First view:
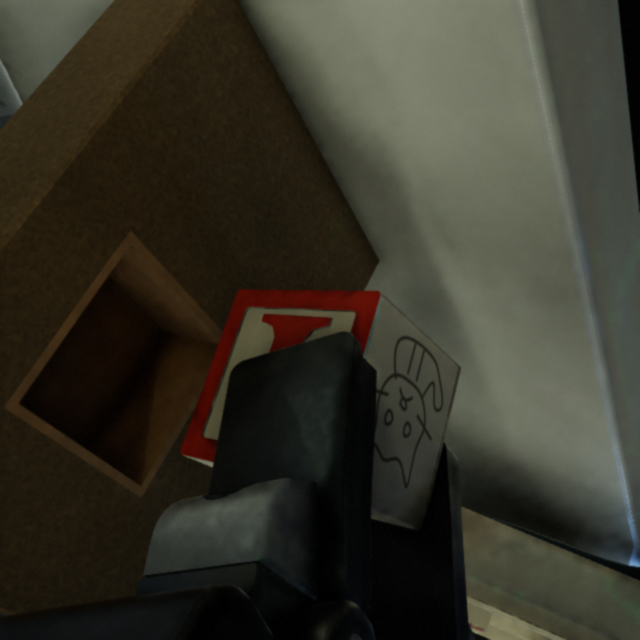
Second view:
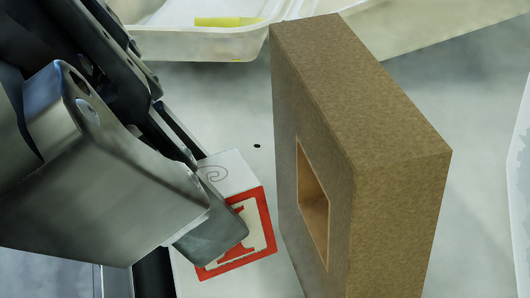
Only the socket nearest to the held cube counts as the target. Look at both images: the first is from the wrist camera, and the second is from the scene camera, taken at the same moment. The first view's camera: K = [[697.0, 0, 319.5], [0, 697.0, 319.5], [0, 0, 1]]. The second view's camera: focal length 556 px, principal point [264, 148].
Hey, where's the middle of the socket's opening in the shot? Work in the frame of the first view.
[136, 370]
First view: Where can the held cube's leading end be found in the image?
[262, 398]
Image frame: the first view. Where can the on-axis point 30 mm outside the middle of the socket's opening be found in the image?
[266, 410]
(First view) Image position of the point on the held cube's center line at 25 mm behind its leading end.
[379, 415]
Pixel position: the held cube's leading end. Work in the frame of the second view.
[257, 197]
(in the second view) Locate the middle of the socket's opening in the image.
[311, 203]
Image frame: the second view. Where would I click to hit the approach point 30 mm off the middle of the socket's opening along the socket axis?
[225, 222]
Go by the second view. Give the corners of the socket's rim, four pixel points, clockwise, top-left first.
[297, 139], [328, 202], [326, 267], [298, 203]
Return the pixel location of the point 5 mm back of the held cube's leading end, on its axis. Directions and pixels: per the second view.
[244, 202]
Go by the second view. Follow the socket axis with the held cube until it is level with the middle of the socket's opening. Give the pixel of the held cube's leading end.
[298, 188]
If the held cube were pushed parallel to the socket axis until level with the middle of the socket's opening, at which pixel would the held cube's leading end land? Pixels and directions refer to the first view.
[201, 380]
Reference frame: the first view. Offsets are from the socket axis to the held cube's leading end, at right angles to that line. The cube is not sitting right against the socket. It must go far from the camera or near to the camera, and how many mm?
Near to the camera, by 16.7 mm.
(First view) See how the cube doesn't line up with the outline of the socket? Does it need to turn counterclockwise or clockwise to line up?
clockwise
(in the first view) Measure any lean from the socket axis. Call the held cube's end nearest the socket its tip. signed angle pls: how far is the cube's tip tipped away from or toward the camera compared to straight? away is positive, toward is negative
+4.3°
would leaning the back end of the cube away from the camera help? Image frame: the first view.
yes
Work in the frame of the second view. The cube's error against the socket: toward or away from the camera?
Away
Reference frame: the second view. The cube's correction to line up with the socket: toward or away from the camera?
Toward
